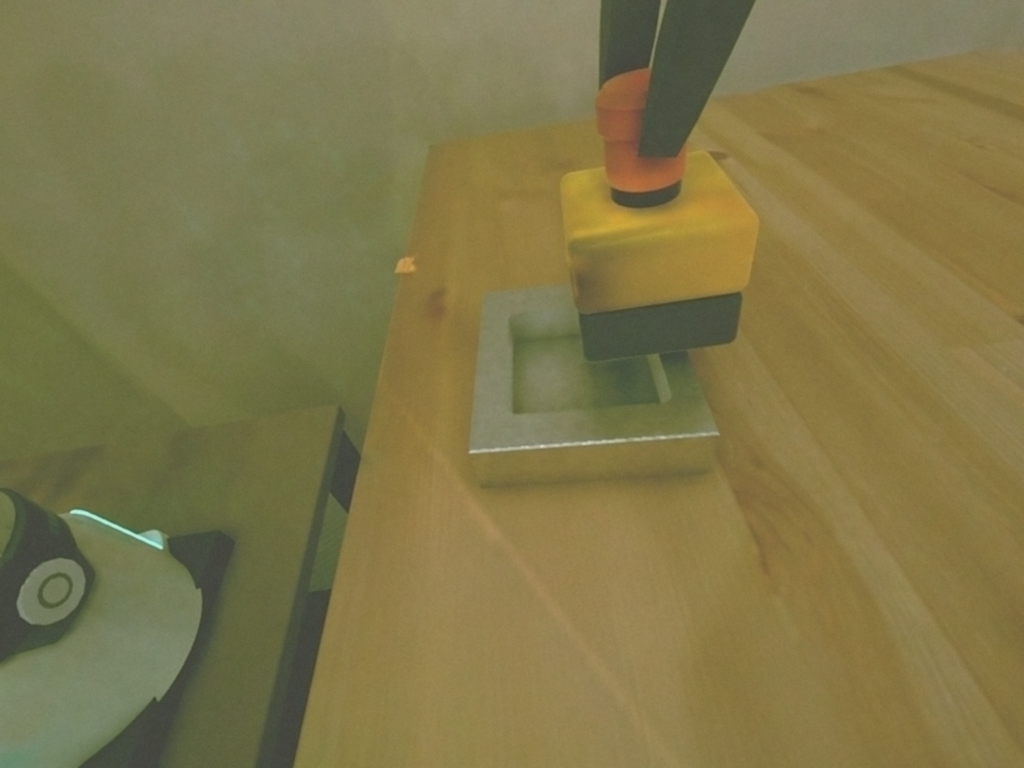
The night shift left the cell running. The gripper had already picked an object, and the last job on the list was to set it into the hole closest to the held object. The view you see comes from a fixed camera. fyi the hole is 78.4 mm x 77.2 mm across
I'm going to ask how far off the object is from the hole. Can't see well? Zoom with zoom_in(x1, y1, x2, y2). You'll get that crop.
zoom_in(380, 0, 870, 490)
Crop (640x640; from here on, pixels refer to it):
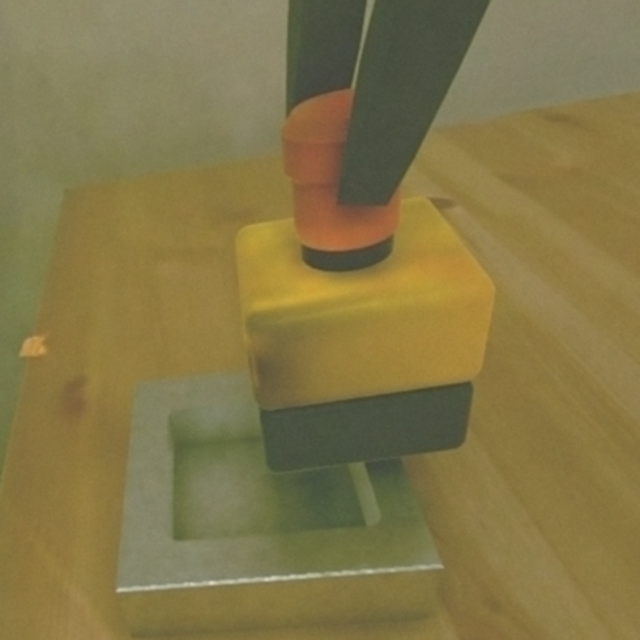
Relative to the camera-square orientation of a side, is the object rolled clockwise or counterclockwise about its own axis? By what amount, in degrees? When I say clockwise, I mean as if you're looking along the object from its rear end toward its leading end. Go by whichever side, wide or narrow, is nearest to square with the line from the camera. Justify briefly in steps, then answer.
Across its leading end, its midline runs from x=262, y=421 to x=437, y=393
Square to the camera, that would run from x=262, y=412 to x=440, y=402
So it's rolled about 9° counterclockwise
Final answer: Counterclockwise, 9 degrees
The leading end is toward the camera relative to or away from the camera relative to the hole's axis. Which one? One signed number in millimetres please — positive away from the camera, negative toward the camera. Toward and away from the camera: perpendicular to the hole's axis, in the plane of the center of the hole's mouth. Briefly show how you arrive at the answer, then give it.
Leading end at x=347, y=407, hole at x=261, y=459
Gap along the axis ≈ 6.4 mm
Pushed straight in, it lands at x=346, y=420
Its miss has a component of 40.6 px away from the camera
Scale that way ≈ 1.59 px/mm
Offset = 40.6 / 1.59 = 25.5 mm
Final answer: 25.5
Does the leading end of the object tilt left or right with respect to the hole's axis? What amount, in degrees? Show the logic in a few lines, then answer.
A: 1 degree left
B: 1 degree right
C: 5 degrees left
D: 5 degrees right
Leading end at x=347, y=407
50 mm back along its center line: x=345, y=293
If it were straight, that would be at x=359, y=292
The difference has a component of 13.0 px left
At about 2.98 px/mm, that's 13.0 / 2.98 = 4.4 mm
Its rear end leans asin(4.4 / 50) = 5° that way, so its leading end points right
Final answer: D
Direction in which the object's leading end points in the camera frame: [0.22, 0.70, 0.68]
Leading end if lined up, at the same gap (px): x=261, y=447
